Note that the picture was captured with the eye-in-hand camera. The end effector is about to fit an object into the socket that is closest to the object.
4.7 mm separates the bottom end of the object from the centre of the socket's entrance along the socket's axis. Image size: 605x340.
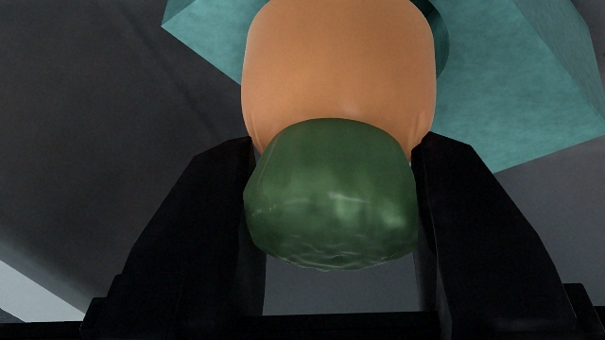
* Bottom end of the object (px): x=340, y=46
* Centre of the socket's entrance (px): x=353, y=50
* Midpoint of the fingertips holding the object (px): x=335, y=183
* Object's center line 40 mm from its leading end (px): x=331, y=226
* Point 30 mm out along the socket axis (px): x=348, y=166
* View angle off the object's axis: 49 deg
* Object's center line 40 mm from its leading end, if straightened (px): x=329, y=219
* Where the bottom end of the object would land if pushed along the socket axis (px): x=341, y=30
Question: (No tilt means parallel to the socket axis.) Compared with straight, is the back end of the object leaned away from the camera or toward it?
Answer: Away from the camera
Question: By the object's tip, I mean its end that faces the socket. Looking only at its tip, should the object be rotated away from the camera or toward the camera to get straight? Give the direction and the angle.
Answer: Away from the camera, 4°
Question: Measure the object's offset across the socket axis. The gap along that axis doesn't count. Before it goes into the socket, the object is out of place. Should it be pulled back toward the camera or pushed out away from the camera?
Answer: Pushed out
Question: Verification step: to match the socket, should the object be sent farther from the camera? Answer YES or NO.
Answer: YES
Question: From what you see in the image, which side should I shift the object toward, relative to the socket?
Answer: The right
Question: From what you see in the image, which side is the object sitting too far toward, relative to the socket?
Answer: The left
